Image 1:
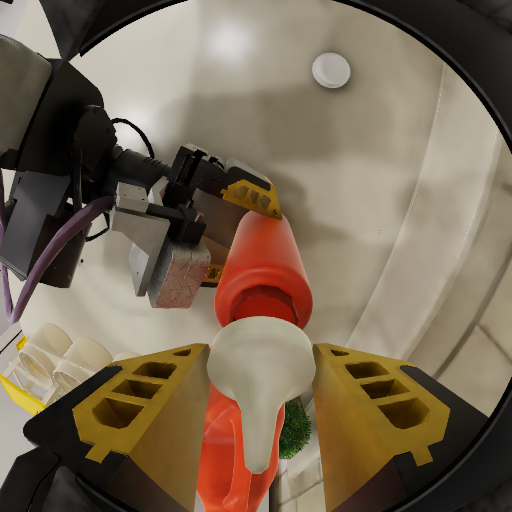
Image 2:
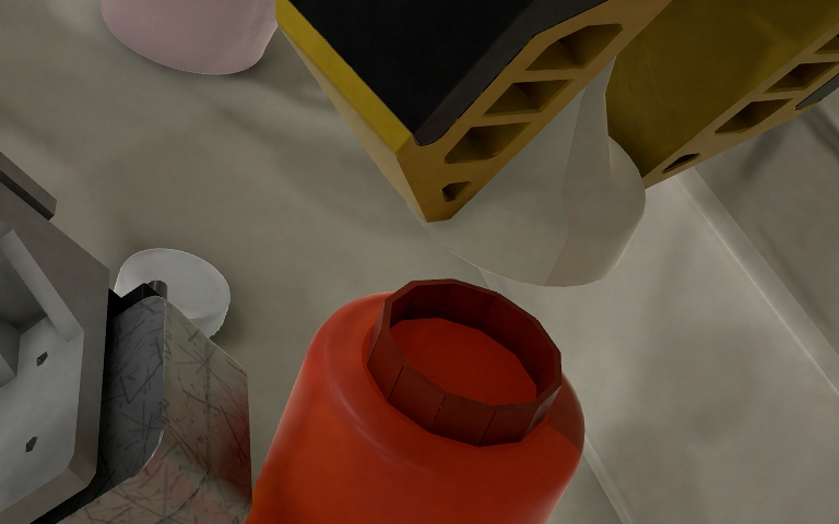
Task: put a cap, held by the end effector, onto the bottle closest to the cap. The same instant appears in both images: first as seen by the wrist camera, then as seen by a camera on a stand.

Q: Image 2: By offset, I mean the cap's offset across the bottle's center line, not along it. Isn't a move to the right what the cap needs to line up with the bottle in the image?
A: Yes

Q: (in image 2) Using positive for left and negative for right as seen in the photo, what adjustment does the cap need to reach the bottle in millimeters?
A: -4.0 mm

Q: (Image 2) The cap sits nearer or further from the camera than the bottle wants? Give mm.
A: Further, 2.2 mm.
